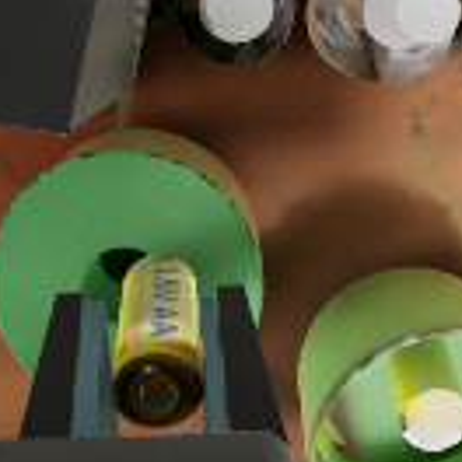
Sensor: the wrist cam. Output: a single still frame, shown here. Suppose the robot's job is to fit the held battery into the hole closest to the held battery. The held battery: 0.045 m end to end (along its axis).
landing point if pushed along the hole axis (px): x=161, y=281
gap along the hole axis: 3.8 mm
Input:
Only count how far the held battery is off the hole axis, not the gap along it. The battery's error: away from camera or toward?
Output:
Toward the camera.
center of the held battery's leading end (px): x=159, y=287
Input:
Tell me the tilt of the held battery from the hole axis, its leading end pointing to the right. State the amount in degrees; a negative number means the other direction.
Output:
-5.2
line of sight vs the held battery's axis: 21.5°
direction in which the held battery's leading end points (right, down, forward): [-0.04, -0.24, 0.97]
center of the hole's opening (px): x=123, y=288
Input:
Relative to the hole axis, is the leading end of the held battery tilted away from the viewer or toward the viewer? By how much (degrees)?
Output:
toward, 4.0°
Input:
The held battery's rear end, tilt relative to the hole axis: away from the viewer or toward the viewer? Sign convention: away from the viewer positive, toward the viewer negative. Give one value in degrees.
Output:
4.0
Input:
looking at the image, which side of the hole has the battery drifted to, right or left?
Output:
right
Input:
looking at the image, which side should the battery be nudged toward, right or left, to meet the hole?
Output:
left
